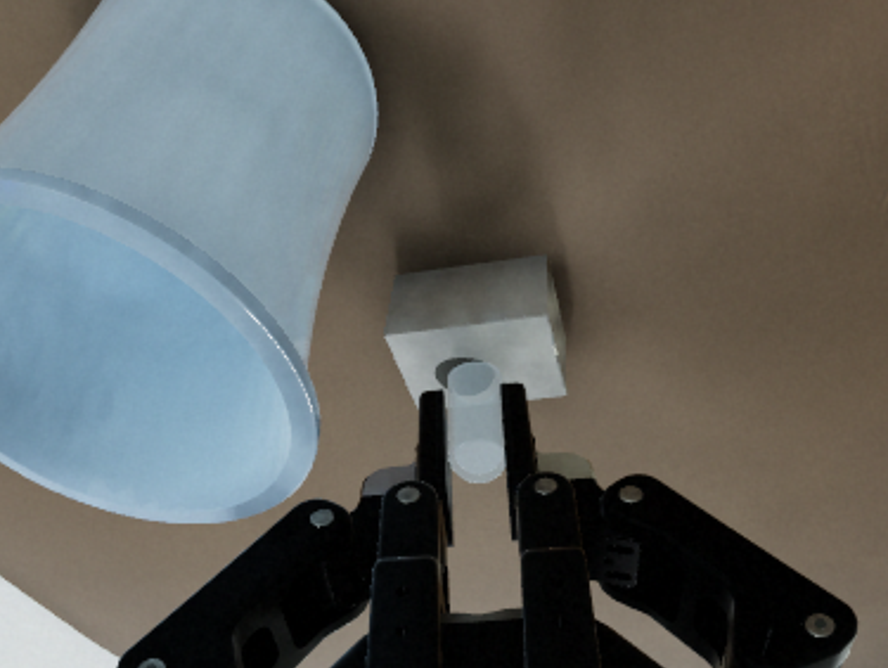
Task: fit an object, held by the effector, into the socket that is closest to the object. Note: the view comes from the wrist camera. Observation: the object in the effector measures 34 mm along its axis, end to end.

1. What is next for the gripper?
Tilt the object's back end 4.1 deg left and 14.4 deg away from the camera, pivoting on its leading end. Move the object 3.1 mm left and 1.1 mm away from the camera. Then slide it straight in.
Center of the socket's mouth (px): (464, 376)
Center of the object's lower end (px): (475, 382)
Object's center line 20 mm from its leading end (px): (477, 427)
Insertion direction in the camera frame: [0.06, -0.66, 0.75]
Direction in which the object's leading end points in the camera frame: [-0.02, -0.46, 0.89]
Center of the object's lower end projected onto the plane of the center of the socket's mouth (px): (475, 375)
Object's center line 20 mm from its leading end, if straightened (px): (470, 439)
